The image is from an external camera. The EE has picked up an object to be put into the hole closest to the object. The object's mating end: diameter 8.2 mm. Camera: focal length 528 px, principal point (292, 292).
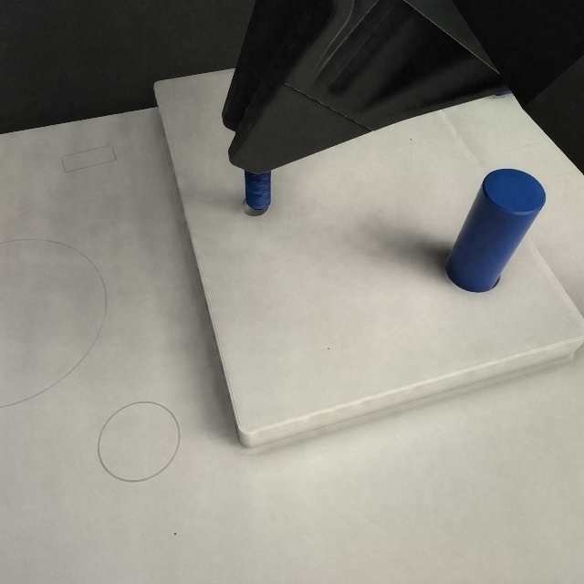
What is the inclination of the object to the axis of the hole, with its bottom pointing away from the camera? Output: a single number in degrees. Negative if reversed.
-1

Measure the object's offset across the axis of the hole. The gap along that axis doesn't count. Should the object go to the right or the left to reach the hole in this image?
The left

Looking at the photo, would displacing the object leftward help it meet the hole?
Yes

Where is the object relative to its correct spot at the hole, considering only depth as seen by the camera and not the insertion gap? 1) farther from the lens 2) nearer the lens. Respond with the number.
2

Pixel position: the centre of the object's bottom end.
(258, 201)

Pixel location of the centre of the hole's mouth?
(254, 205)

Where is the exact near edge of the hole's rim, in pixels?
(255, 215)

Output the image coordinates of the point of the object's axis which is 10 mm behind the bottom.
(257, 179)

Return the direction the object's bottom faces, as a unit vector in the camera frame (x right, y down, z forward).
[-0.04, 0.56, 0.83]

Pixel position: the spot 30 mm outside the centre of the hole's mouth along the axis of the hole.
(249, 134)

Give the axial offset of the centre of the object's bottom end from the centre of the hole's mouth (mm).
3.1 mm

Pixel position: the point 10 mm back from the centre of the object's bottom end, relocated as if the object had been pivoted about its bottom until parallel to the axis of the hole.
(257, 179)

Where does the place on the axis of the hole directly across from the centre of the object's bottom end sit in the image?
(254, 199)
